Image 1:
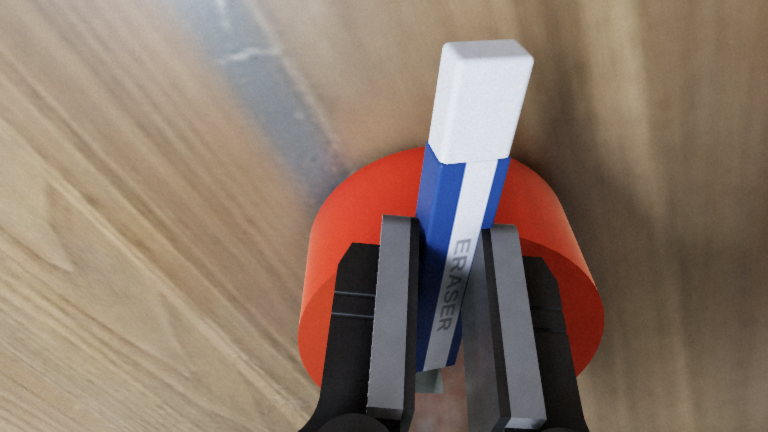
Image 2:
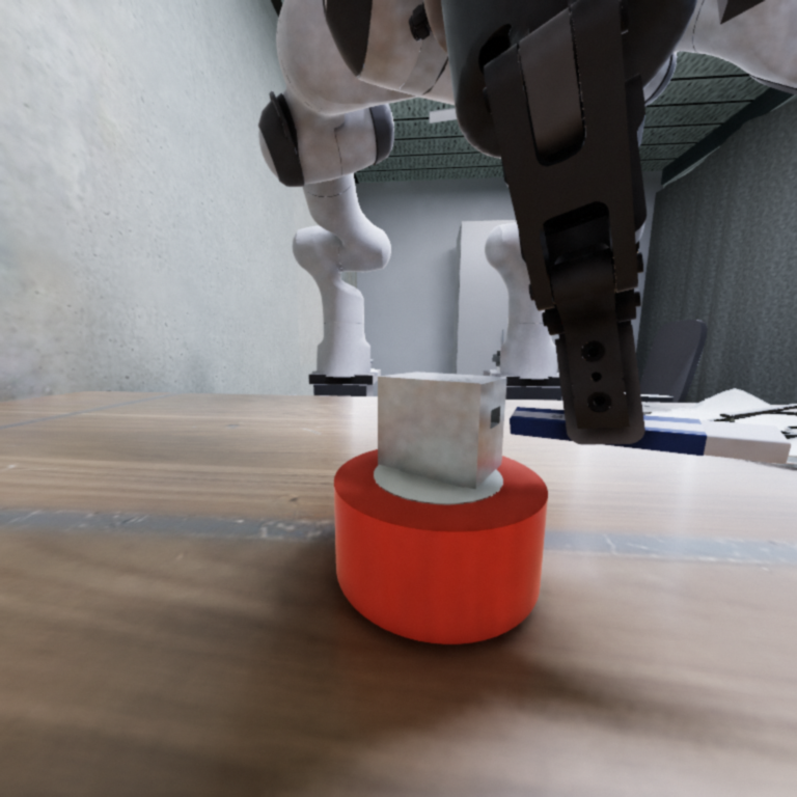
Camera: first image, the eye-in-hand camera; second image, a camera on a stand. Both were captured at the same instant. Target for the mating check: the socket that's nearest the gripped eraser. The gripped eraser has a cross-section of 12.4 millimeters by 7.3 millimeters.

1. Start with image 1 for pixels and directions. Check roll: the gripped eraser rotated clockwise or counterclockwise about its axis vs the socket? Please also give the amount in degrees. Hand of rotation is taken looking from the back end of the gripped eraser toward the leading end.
15° counterclockwise
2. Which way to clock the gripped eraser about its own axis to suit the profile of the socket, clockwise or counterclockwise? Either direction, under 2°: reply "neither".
clockwise
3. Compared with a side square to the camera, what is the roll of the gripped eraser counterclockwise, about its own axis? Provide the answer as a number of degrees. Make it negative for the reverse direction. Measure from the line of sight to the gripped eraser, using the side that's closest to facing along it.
28
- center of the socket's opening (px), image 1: (414, 377)
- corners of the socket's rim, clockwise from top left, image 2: (491, 410), (500, 405), (499, 423), (490, 429)
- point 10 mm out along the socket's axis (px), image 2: (519, 420)
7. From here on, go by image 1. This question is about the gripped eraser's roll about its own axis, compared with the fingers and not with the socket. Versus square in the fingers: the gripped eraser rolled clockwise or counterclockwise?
counterclockwise
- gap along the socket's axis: 7.8 mm
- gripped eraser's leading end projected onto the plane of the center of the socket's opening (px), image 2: (494, 417)
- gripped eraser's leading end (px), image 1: (424, 357)
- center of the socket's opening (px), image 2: (495, 417)
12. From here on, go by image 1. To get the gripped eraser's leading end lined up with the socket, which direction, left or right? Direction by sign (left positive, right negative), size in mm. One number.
1.5
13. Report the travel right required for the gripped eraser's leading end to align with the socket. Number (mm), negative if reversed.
-1.5
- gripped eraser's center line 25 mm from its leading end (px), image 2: (582, 426)
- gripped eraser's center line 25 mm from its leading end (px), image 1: (440, 284)
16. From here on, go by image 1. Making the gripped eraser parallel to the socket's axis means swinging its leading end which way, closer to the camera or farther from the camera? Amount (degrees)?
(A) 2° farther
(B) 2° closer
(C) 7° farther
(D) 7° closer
B
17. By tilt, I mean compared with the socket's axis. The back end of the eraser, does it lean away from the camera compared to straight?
No
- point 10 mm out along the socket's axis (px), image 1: (419, 351)
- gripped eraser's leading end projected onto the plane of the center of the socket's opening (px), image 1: (420, 377)
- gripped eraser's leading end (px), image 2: (513, 420)
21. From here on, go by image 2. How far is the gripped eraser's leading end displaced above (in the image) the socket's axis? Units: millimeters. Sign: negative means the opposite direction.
-0.3
